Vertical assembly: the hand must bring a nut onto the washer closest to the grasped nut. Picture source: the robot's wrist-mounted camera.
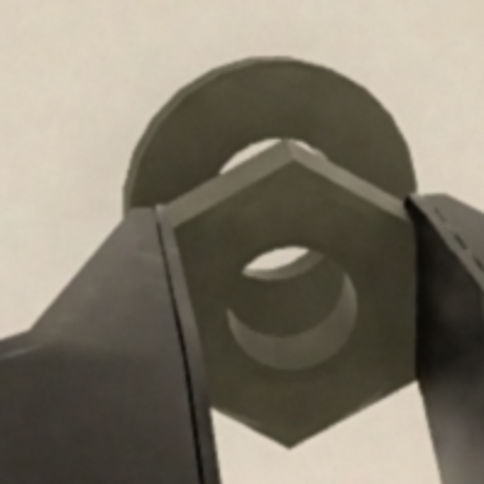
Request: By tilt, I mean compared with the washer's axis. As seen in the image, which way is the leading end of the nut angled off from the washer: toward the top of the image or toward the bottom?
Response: top
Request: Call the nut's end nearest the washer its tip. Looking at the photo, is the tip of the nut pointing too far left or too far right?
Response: It's pointing too far right.
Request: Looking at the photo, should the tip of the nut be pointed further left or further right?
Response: It should be pointed further left.
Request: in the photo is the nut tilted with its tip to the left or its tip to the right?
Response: right
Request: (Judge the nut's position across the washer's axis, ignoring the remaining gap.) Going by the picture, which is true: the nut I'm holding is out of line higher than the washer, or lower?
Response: lower
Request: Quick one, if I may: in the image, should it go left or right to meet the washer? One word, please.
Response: right
